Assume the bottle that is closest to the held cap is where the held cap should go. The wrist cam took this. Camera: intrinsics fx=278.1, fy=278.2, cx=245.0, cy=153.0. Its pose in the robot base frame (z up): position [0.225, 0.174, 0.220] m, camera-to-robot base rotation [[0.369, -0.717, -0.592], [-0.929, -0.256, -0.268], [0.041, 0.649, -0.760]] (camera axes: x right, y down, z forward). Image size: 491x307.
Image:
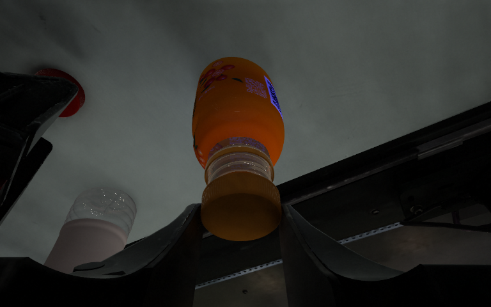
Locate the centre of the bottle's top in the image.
[240, 192]

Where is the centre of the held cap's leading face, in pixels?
[241, 200]

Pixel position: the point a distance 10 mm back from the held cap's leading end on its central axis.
[241, 216]

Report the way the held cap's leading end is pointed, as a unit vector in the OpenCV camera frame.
[-0.02, -0.65, 0.76]

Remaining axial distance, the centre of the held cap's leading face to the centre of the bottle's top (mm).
8 mm

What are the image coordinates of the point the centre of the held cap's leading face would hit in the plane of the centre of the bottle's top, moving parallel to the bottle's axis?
[240, 188]

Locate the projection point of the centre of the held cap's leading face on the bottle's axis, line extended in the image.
[240, 204]

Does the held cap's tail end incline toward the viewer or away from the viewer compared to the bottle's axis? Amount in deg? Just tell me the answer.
0°

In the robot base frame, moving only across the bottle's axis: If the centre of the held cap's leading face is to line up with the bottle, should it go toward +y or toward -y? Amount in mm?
-y, 1 mm

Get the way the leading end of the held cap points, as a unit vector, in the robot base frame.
[0.00, -0.02, -1.00]

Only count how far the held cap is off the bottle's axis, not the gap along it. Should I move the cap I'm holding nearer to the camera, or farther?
I should move it farther.

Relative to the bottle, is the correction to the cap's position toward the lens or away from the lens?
Away from the lens

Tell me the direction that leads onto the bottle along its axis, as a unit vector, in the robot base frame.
[0.00, 0.00, -1.00]
